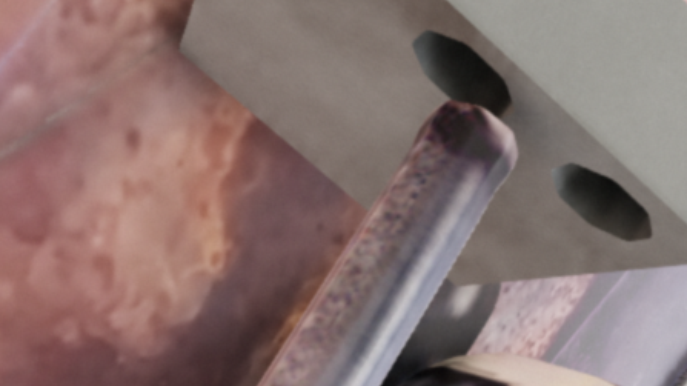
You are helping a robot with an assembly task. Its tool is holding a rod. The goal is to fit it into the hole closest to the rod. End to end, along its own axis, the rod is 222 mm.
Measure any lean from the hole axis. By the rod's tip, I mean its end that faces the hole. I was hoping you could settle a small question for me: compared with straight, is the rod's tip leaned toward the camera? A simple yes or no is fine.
No

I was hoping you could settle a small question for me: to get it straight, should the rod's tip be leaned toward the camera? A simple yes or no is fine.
Yes

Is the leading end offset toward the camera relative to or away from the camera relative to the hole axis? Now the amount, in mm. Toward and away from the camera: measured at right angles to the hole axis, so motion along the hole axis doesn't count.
Toward, 2.5 mm

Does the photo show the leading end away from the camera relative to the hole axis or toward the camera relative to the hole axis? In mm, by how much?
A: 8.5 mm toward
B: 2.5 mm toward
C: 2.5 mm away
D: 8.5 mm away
B

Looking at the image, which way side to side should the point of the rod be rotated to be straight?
Right

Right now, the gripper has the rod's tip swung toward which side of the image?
Left

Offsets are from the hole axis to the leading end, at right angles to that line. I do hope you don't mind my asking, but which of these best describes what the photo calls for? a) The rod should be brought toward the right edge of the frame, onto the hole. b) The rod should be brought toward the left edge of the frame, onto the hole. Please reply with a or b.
b

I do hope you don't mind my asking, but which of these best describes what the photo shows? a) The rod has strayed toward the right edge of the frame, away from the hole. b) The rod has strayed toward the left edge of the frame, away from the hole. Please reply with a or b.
a
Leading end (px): (479, 127)
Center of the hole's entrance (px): (462, 77)
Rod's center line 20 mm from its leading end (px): (401, 252)
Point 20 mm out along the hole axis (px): (370, 196)
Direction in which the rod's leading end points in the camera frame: [0.50, -0.82, 0.27]
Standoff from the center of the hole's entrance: 4.9 mm
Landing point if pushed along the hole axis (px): (501, 97)
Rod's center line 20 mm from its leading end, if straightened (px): (385, 249)
